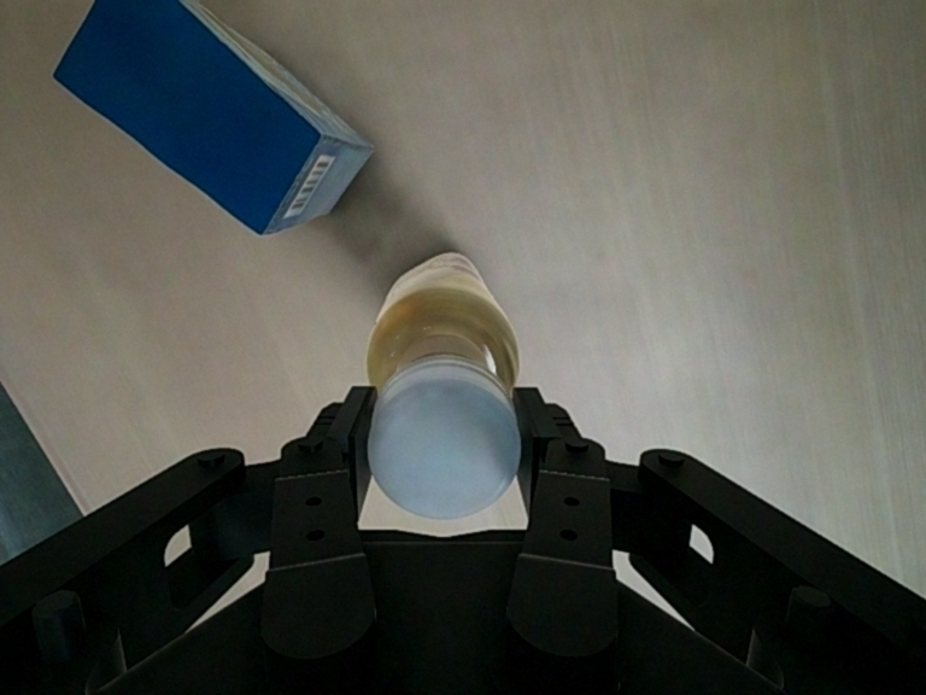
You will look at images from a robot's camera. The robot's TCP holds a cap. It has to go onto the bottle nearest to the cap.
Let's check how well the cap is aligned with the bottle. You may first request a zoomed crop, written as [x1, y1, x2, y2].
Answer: [350, 280, 620, 550]
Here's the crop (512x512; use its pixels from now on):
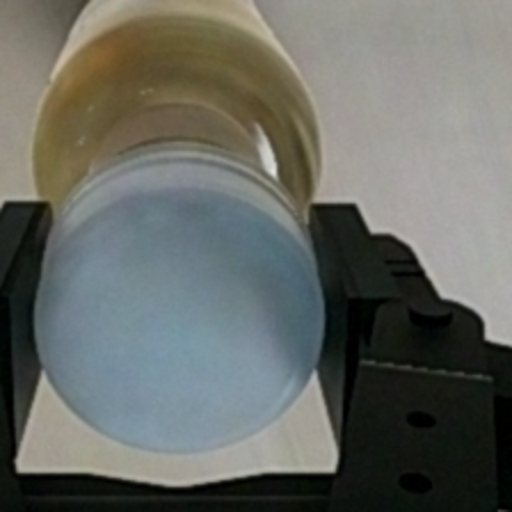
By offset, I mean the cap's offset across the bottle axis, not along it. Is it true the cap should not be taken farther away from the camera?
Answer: No
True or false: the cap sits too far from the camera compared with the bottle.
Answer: False
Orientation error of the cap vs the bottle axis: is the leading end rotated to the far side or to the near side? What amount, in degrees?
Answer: near side, 2°
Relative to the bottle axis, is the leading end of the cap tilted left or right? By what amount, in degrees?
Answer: 0°
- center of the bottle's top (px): [177, 233]
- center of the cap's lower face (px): [179, 269]
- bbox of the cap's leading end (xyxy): [44, 140, 313, 388]
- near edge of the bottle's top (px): [177, 134]
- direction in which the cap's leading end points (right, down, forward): [-0.04, -0.29, 0.96]
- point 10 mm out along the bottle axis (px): [177, 255]
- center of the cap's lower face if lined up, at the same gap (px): [177, 283]
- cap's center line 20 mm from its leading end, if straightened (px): [180, 328]
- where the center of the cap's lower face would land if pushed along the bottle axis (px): [179, 220]
